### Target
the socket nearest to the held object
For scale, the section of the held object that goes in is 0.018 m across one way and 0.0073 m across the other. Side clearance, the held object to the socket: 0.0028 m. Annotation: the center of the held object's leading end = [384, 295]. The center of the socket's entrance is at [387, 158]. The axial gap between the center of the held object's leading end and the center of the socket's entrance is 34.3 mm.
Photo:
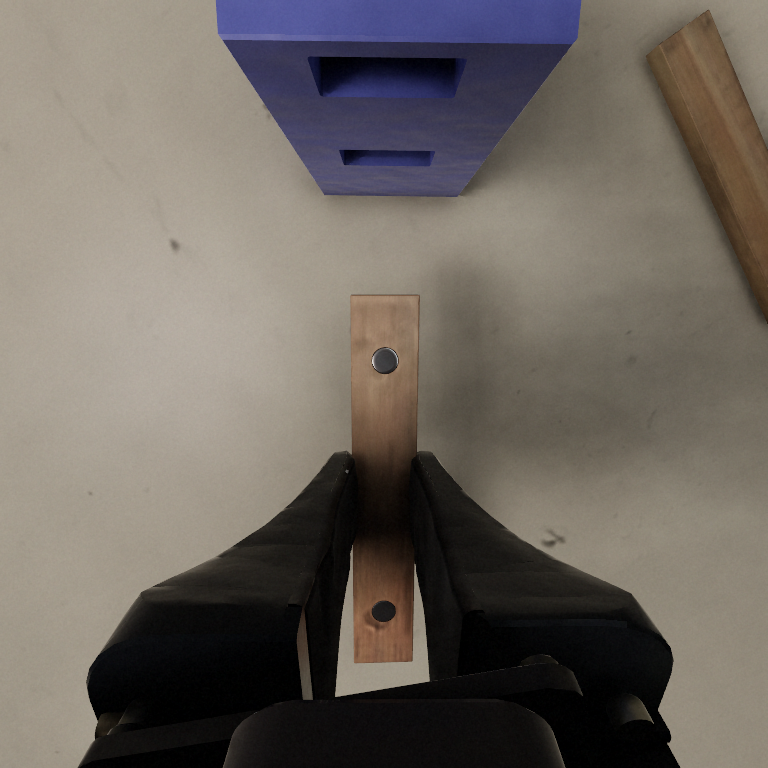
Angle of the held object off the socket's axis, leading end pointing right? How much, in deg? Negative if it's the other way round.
-1
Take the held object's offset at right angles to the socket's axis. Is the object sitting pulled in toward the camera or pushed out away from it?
Pulled in toward the camera, 5.6 mm.
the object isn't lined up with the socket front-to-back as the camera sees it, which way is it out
forward, toward the camera
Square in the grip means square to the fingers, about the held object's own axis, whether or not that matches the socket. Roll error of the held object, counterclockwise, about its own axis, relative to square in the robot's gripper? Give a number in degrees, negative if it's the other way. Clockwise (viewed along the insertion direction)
-2
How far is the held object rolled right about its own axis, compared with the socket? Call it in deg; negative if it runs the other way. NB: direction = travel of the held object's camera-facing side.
+2
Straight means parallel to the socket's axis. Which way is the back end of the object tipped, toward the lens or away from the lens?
Toward the lens
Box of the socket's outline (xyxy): [338, 149, 435, 166]
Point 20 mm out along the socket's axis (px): [385, 240]
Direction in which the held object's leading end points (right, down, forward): [0.00, -0.98, -0.18]
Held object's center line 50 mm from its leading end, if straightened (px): [382, 471]
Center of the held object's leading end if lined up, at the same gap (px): [385, 294]
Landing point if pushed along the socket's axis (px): [386, 151]
